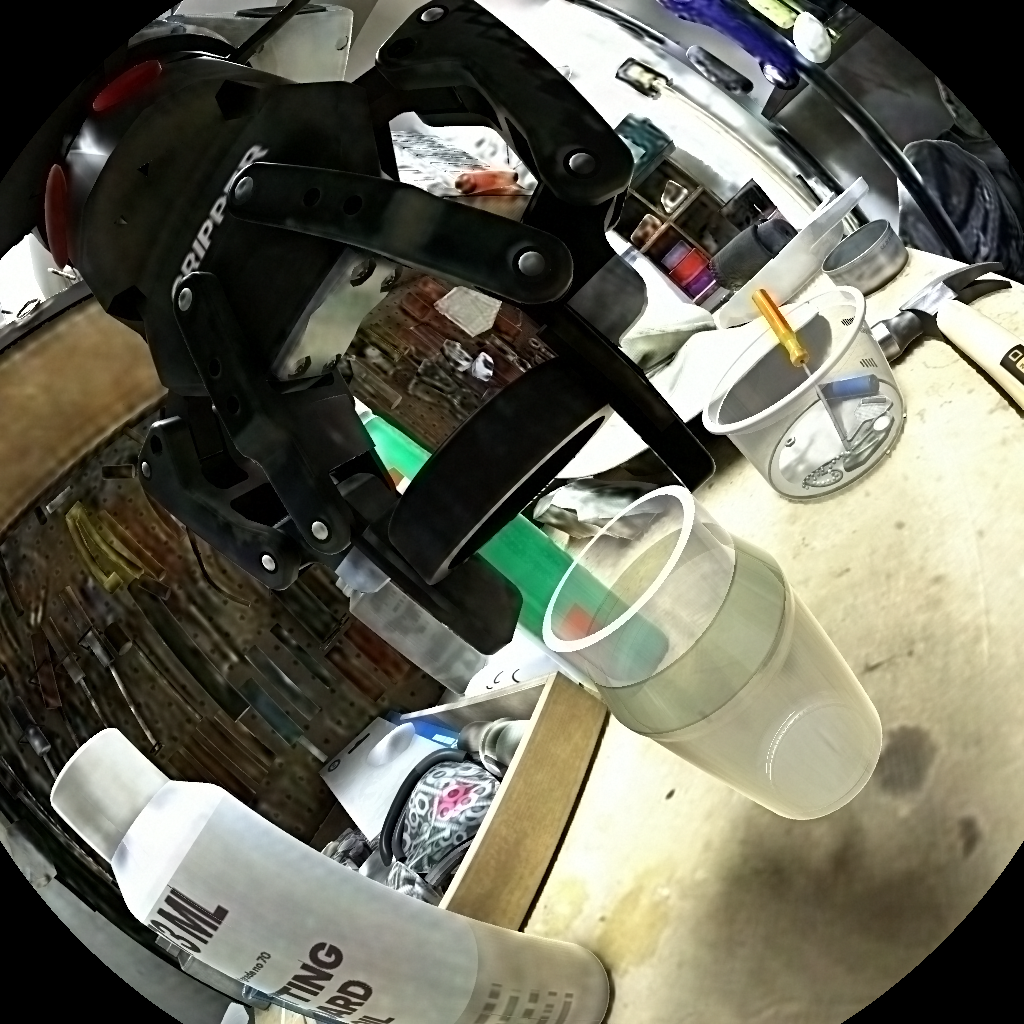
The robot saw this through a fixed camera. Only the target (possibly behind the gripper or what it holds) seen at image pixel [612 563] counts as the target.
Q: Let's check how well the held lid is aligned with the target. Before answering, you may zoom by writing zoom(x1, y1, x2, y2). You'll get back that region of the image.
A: zoom(340, 230, 840, 730)
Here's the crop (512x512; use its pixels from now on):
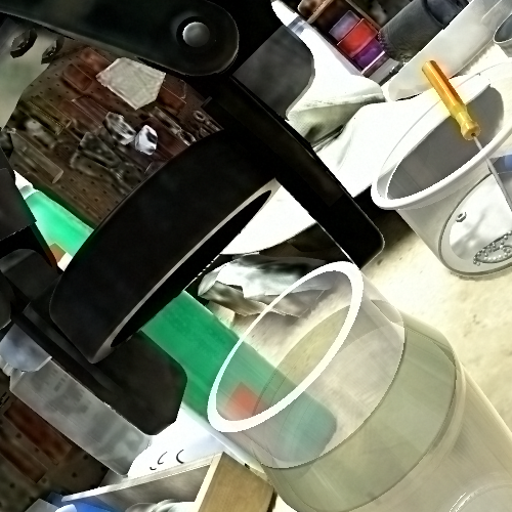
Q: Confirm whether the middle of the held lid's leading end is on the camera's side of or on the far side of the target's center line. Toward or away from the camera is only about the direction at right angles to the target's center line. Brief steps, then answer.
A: Leading end at x=192, y=270, target at x=279, y=341
Gap along the axis ≈ 20.9 mm
Pushed straight on, it lands at x=272, y=341
Its miss has a component of 5.5 px away from the camera
Scale that way ≈ 1.94 px/mm
Offset = 5.5 / 1.94 = 2.8 mm
Answer: Far side
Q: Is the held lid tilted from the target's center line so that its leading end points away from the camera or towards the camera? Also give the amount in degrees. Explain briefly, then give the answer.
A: If it were straight, the held lid would be seen about 83° from end-on
It's seen about 95° from end-on
Its rear end leans 95 - 83 = 12° away from the camera, so its leading end points towards the camera
Answer: Towards, 12°
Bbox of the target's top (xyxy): [207, 261, 363, 432]
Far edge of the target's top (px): x=254, y=320
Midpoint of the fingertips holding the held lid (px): x=270, y=340
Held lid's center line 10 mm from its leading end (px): x=155, y=232
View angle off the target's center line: 68°
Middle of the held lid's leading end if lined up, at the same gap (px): x=196, y=268
